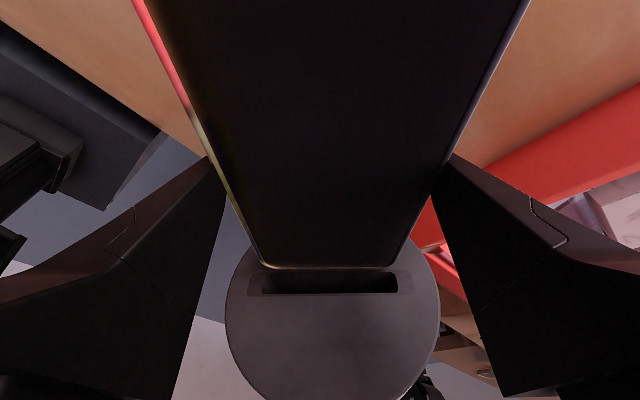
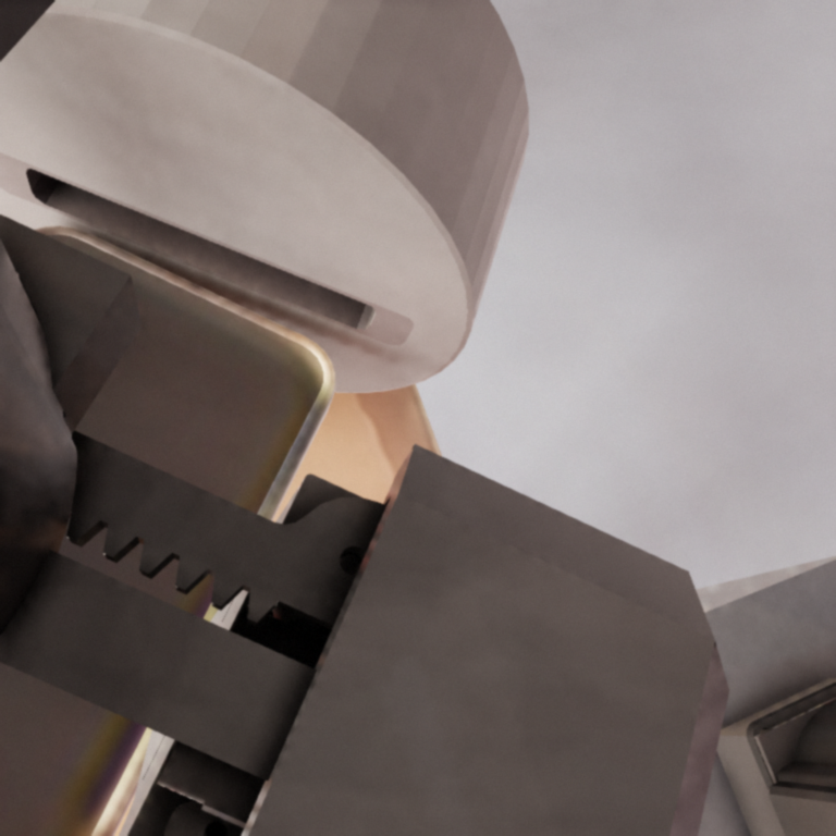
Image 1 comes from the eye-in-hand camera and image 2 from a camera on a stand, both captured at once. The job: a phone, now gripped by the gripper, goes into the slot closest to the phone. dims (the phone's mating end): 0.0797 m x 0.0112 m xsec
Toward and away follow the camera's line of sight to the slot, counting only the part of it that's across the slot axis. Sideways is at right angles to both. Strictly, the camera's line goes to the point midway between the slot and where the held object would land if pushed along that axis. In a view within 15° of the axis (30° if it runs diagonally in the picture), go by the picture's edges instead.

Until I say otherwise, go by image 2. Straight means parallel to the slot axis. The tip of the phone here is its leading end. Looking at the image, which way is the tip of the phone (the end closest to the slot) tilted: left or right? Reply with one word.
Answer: right
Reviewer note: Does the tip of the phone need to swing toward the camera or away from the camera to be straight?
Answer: The tip needs to swing 5° toward the camera.
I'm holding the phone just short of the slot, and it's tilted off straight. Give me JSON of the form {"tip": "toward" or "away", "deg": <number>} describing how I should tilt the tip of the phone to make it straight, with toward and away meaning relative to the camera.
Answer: {"tip": "toward", "deg": 5}
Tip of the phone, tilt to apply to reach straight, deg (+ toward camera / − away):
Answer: 5°
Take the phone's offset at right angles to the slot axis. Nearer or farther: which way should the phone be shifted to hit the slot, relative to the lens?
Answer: Nearer
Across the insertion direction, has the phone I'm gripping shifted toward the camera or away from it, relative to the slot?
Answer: It has shifted away from the camera.
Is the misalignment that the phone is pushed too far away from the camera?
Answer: Yes
